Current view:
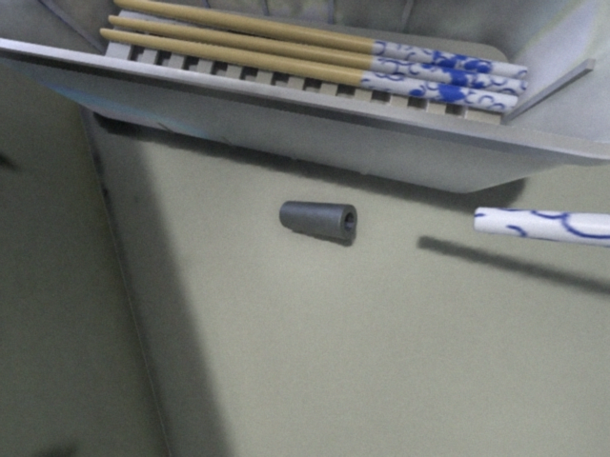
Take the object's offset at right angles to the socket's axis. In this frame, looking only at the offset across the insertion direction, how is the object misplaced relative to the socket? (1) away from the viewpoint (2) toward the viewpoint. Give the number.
1
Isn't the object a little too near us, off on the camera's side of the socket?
No
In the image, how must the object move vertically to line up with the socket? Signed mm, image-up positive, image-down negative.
-5.1 mm
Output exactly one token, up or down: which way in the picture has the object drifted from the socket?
up
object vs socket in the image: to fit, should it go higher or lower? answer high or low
low
